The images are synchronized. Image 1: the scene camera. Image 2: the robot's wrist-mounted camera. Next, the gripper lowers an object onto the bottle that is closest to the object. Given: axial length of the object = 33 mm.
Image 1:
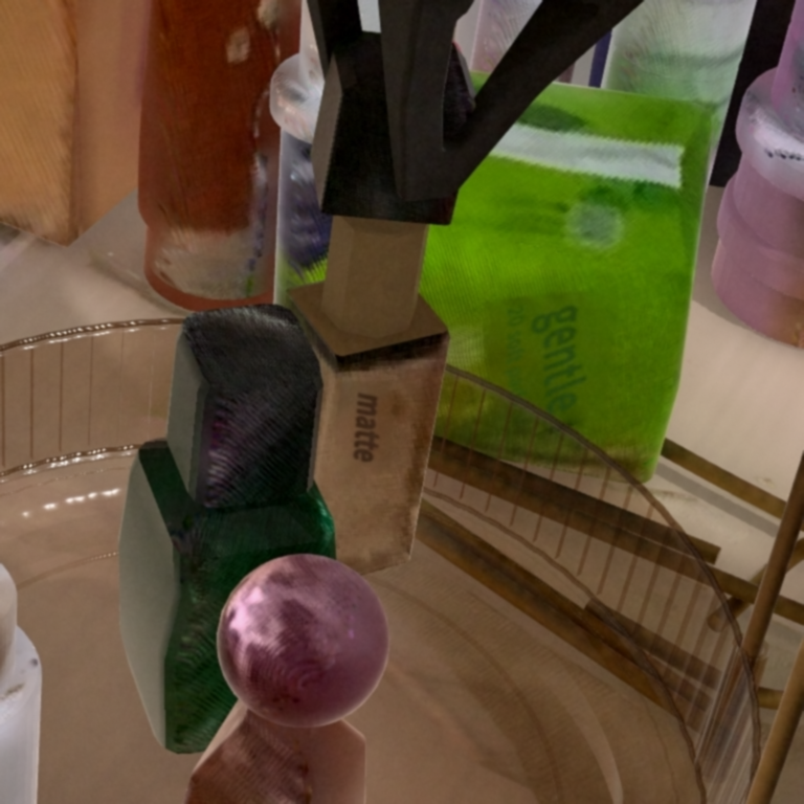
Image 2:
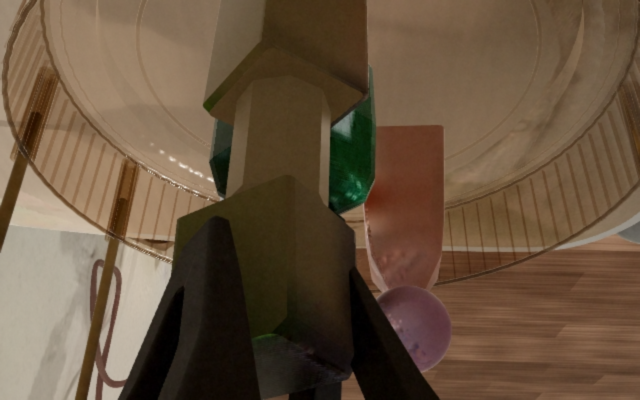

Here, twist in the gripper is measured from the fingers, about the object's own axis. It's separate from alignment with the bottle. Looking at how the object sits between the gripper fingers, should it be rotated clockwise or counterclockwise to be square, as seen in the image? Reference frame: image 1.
Counterclockwise
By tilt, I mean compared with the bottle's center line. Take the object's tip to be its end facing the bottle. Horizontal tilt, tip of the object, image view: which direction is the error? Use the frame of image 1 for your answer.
Left
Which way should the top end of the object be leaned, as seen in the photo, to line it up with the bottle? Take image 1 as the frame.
Left
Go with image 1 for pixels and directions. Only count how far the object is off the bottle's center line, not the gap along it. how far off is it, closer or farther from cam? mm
farther, 0.9 mm
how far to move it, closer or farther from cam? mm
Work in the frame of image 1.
closer, 0.9 mm
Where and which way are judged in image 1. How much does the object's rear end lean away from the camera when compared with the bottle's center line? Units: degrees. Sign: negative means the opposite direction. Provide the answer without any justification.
3
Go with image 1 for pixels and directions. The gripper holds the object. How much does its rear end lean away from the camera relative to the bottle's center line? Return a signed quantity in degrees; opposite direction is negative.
3
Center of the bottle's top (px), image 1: (383, 209)
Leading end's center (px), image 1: (379, 187)
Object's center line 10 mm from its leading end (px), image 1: (387, 151)
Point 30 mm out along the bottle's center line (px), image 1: (399, 101)
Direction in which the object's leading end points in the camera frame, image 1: [-0.19, 0.78, 0.59]
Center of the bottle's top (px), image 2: (276, 207)
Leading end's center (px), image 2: (267, 227)
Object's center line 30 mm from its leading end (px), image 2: (261, 354)
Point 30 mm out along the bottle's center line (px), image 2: (267, 333)
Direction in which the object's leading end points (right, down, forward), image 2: [-0.01, -0.81, 0.58]
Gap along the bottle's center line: 5.3 mm
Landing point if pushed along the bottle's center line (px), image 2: (269, 207)
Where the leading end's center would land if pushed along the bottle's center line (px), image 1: (377, 206)
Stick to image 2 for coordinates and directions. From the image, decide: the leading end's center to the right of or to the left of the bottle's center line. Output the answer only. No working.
Left
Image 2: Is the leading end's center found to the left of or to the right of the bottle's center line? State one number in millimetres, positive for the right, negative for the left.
-1.8
